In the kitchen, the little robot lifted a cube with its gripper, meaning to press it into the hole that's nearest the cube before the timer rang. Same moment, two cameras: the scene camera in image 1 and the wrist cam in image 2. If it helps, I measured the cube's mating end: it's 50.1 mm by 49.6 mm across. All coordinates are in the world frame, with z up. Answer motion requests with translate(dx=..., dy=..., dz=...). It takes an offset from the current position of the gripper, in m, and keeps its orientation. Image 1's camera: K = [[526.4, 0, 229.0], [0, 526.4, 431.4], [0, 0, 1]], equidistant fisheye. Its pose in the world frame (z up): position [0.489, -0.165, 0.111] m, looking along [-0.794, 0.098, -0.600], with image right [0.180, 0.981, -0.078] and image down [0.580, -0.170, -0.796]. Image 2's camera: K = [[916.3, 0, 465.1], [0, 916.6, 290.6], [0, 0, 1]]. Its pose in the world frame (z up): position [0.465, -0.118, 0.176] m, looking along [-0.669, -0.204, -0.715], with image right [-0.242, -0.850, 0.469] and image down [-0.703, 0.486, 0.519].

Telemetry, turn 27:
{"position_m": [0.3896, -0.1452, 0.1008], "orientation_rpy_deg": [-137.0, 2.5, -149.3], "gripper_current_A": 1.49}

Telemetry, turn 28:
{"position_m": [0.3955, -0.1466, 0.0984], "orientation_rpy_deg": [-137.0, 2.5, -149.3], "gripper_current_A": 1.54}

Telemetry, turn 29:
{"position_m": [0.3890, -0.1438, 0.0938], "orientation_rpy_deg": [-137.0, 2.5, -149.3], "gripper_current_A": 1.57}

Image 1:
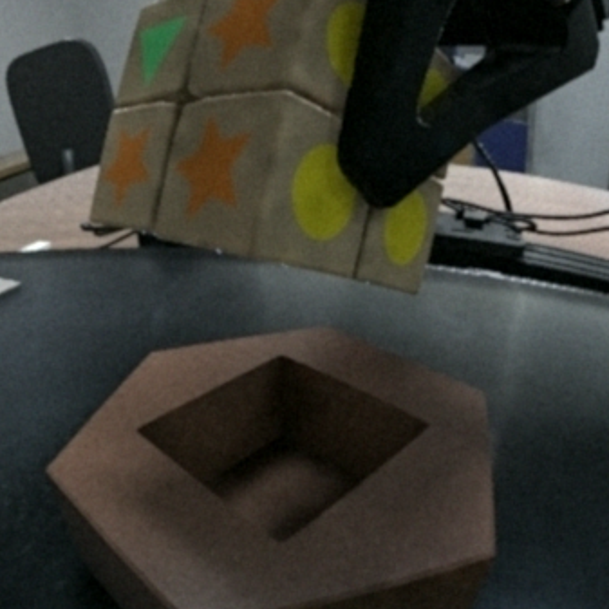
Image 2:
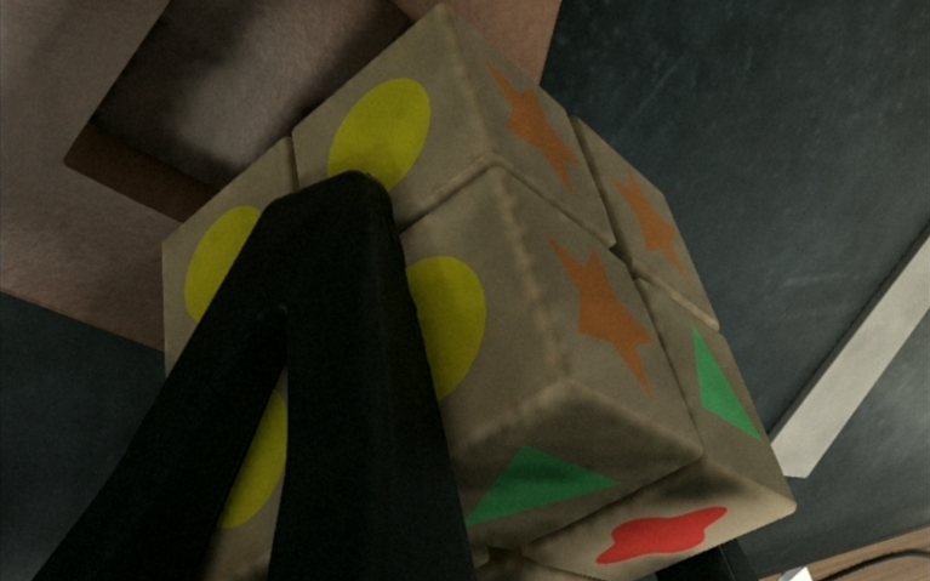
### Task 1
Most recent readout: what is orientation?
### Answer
[-137.0, 2.5, -149.3]
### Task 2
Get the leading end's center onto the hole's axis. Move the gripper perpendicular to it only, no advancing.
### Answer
translate(dx=-0.0006, dy=0.0052, dz=0.0000)
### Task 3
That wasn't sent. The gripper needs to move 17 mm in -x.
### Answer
translate(dx=-0.0170, dy=0.0000, dz=0.0000)
